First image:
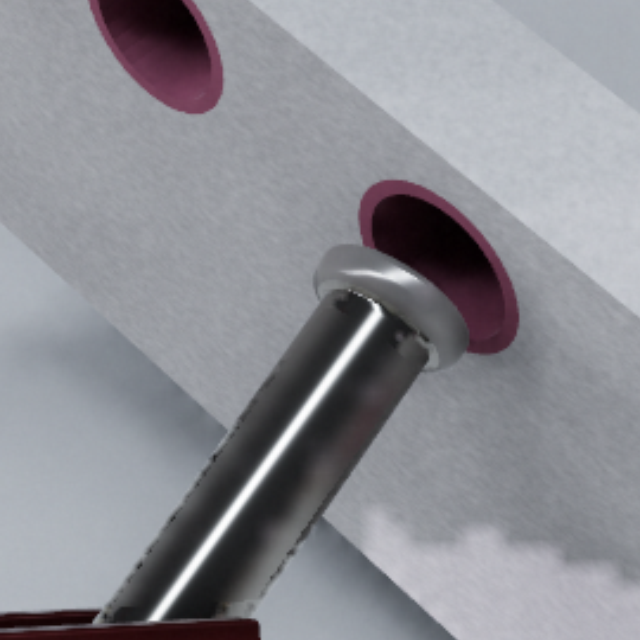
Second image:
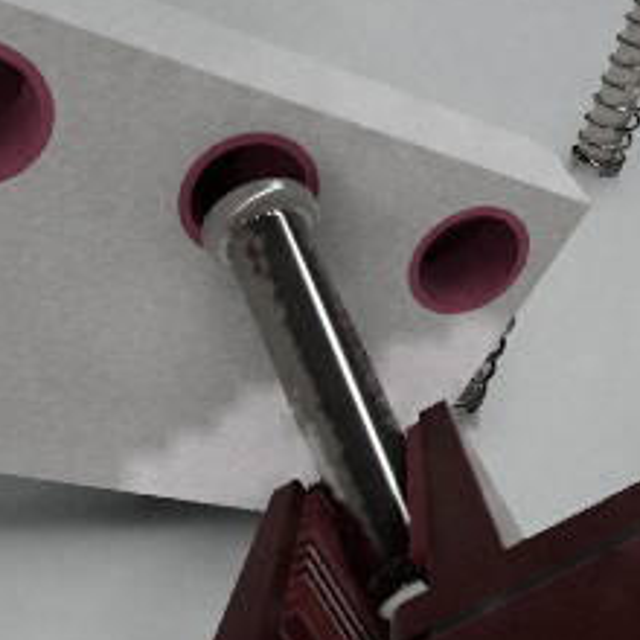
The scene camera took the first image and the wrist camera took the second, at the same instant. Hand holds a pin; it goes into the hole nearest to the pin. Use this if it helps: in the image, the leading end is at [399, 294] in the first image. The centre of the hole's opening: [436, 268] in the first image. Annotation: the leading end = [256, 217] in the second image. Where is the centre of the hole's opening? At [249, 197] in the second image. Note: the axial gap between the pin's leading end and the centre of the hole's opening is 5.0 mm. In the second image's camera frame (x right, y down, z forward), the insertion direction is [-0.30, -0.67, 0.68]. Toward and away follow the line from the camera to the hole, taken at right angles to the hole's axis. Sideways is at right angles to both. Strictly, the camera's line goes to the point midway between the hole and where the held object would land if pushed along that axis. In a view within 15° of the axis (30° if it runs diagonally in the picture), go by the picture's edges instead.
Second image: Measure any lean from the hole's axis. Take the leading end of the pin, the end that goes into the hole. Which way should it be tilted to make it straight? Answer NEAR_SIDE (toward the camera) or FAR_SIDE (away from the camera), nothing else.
FAR_SIDE
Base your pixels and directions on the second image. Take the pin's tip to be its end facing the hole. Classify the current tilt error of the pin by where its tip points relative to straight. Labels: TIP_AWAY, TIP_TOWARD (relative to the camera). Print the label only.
TIP_TOWARD
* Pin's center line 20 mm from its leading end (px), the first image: [287, 455]
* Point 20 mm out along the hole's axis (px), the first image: [297, 383]
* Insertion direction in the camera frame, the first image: [0.73, -0.54, 0.41]
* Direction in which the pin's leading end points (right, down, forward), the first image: [0.58, -0.76, 0.30]
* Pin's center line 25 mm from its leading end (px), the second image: [319, 361]
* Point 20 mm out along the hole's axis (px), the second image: [289, 280]
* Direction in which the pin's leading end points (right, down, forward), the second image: [-0.35, -0.83, 0.44]
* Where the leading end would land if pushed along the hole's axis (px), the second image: [247, 197]
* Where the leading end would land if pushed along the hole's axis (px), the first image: [434, 266]
